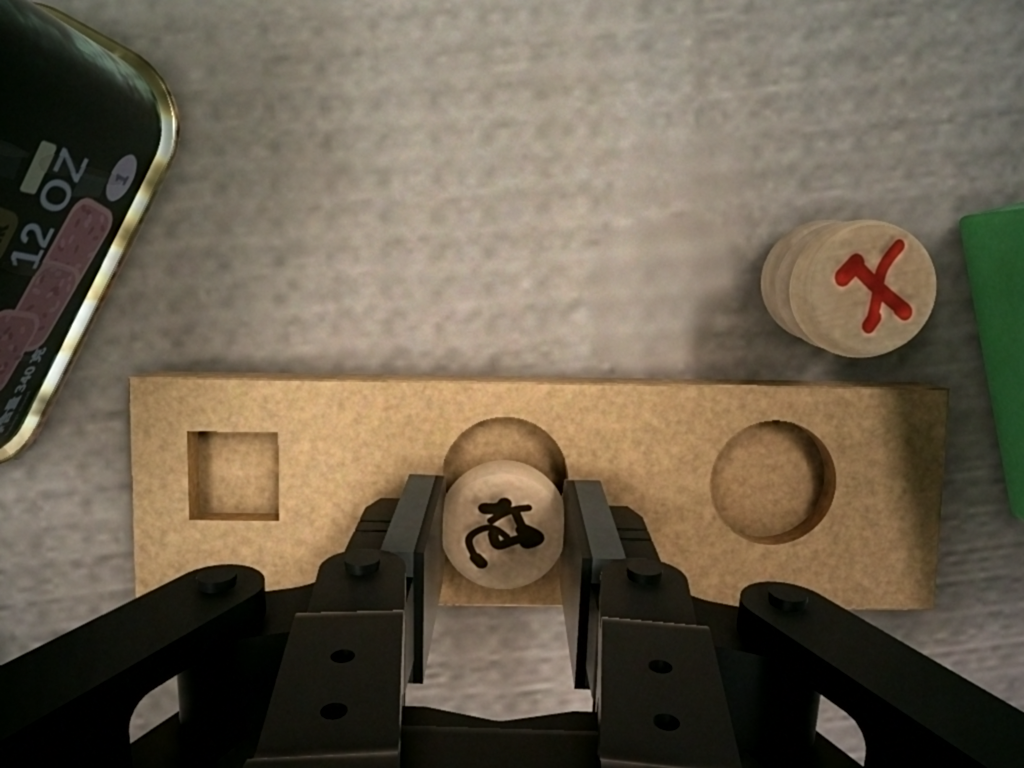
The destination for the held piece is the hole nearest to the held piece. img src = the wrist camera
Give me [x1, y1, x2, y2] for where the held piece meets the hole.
[360, 360, 700, 700]
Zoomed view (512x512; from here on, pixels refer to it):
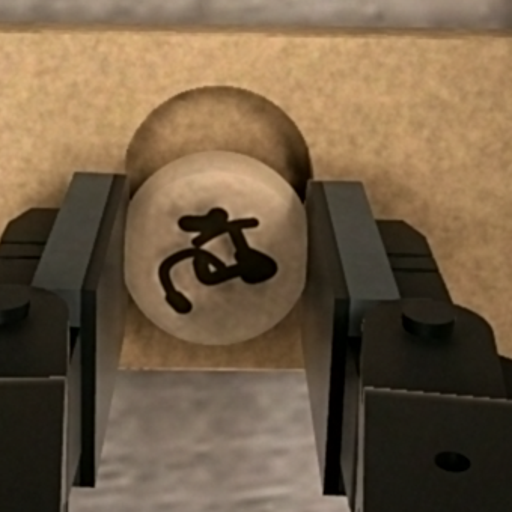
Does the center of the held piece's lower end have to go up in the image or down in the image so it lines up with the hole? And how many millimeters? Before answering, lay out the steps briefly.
Leading end at x=216, y=231, hole at x=218, y=180
Gap along the axis ≈ 1.7 mm
Pushed straight in, it lands at x=216, y=228
Its miss has a component of 48.1 px down in the image
Scale that way ≈ 7.33 px/mm
Offset = 48.1 / 7.33 = 6.6 mm
=> 6.6 mm up
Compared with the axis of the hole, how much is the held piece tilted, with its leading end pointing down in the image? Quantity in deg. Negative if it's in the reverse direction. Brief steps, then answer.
Leading end at x=216, y=231
10 mm back along its center line: x=215, y=263
If it were straight, that would be at x=216, y=252
The difference has a component of 11.0 px down in the image
At about 7.83 px/mm, that's 11.0 / 7.83 = 1.4 mm
Its rear end leans asin(1.4 / 10) = 8° that way, so its leading end points up in the image
=> -8
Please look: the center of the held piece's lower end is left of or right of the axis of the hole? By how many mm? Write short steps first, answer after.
Leading end at x=216, y=231, hole at x=218, y=180
Gap along the axis ≈ 1.7 mm
Pushed straight in, it lands at x=216, y=228
Its miss has a component of 2.0 px left
Scale that way ≈ 7.47 px/mm
Offset = 2.0 / 7.47 = 0.3 mm
=> 0.3 mm left
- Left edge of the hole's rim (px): x=121, y=180
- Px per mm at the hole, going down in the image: 7.4
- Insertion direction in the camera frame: [-0.01, -0.10, 0.99]
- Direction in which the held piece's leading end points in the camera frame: [0.00, -0.24, 0.97]
